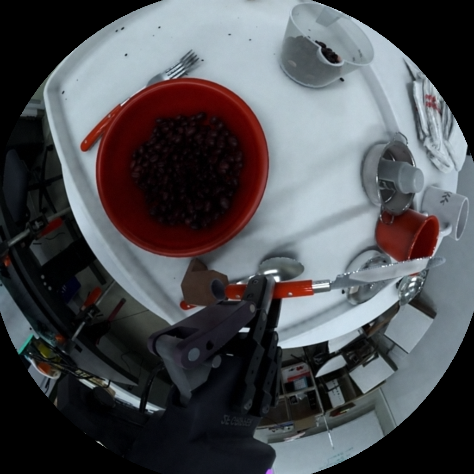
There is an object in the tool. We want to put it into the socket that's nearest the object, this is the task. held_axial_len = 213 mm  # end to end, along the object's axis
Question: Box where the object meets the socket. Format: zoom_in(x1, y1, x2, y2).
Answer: zoom_in(200, 210, 310, 320)
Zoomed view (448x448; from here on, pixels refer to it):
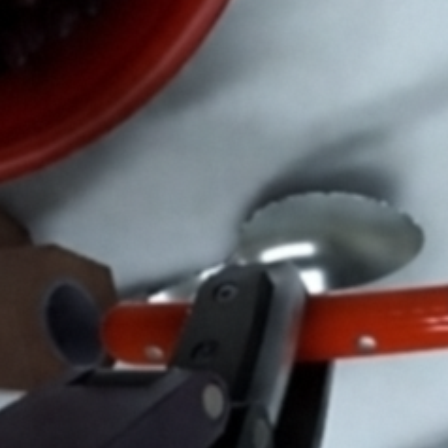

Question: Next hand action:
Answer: Swing the object's back end 4° to the near side, pivoting on its leading end. Move the object 2.3 mm toward the top of the picture and 8.6 mm to the near side. Then slide it straight in.

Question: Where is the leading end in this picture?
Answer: [106, 335]

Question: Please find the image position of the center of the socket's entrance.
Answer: [75, 326]

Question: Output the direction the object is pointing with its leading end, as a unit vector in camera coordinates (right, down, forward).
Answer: [-0.84, 0.18, 0.51]

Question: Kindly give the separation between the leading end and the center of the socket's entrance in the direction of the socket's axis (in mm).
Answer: 2.6

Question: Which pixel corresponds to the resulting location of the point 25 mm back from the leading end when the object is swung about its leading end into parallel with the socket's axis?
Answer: [189, 334]

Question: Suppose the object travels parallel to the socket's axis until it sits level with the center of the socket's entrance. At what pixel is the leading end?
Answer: [98, 335]
